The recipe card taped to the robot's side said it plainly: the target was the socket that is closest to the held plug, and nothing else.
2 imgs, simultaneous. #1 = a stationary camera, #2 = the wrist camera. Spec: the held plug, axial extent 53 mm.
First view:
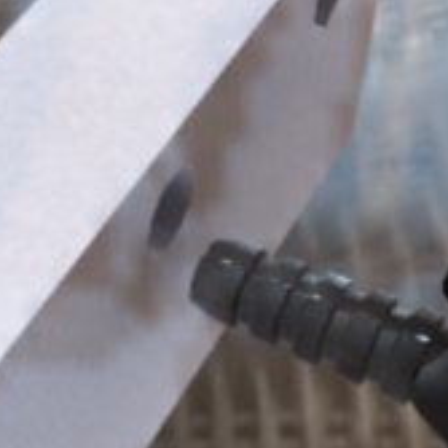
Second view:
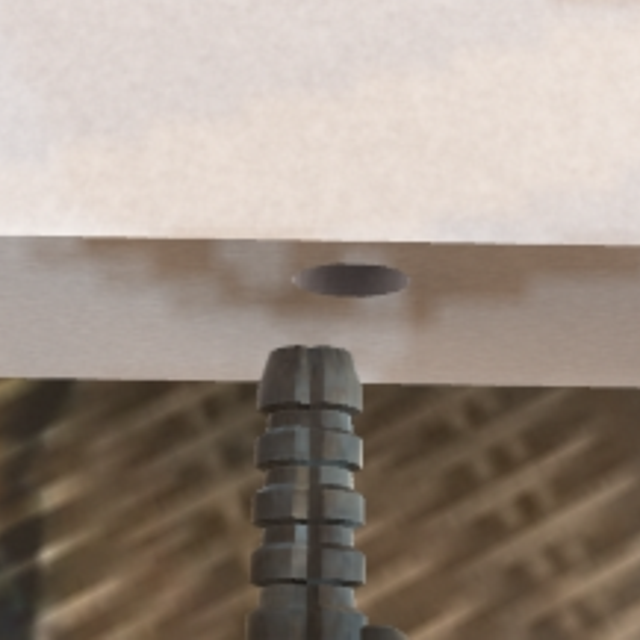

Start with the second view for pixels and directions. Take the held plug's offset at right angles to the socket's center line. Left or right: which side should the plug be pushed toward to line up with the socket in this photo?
right
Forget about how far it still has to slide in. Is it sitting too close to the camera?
No
